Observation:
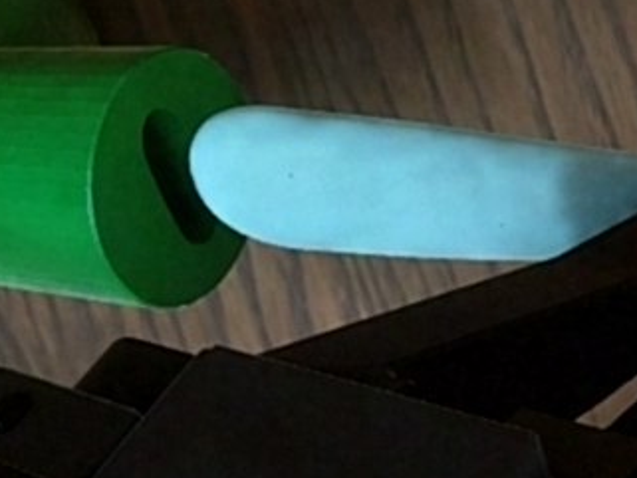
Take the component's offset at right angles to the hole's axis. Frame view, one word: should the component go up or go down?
down
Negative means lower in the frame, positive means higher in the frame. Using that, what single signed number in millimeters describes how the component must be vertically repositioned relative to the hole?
-1.1 mm
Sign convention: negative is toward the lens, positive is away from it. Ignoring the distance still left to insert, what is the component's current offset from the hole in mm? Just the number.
-11.0
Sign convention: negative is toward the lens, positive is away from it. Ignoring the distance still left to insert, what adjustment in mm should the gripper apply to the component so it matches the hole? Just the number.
11.0
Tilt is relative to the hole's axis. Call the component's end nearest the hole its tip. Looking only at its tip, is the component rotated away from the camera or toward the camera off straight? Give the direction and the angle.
Toward the camera, 6.9°
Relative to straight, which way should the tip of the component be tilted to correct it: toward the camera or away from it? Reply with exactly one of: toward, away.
away
